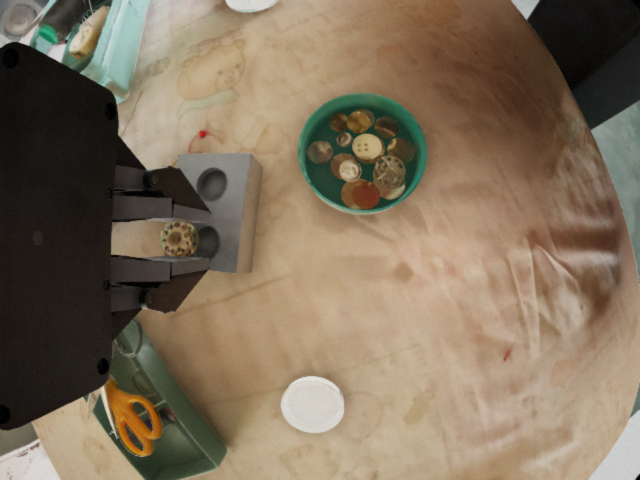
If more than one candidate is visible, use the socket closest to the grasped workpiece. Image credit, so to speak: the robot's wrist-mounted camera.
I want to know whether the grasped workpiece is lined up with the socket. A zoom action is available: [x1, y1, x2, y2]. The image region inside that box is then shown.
[150, 170, 250, 270]
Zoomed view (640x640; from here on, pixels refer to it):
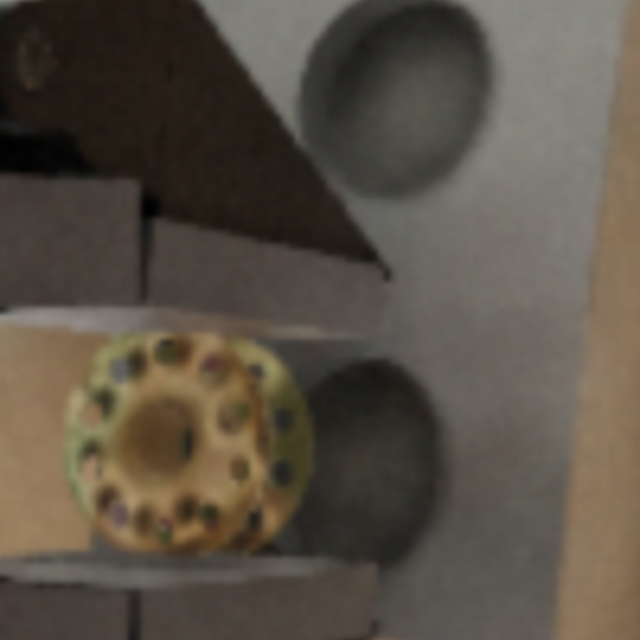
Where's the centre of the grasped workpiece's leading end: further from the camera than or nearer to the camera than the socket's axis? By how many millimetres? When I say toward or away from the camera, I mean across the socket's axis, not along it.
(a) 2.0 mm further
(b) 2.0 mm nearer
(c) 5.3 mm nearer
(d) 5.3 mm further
d
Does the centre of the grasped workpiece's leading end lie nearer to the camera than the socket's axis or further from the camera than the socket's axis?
Further
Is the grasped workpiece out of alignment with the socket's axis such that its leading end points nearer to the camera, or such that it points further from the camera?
Further
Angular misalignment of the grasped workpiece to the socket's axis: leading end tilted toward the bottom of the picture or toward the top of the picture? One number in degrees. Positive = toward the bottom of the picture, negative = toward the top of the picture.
-3
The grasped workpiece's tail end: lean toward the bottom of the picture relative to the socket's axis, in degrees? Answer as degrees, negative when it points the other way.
3
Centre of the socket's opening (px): (345, 465)
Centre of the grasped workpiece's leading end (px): (212, 447)
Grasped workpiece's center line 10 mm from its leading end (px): (170, 446)
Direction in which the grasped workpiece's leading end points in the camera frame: [-0.06, 0.00, 1.00]
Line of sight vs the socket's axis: 27 degrees
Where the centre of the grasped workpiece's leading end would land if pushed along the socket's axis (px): (299, 460)
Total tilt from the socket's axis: 10 degrees
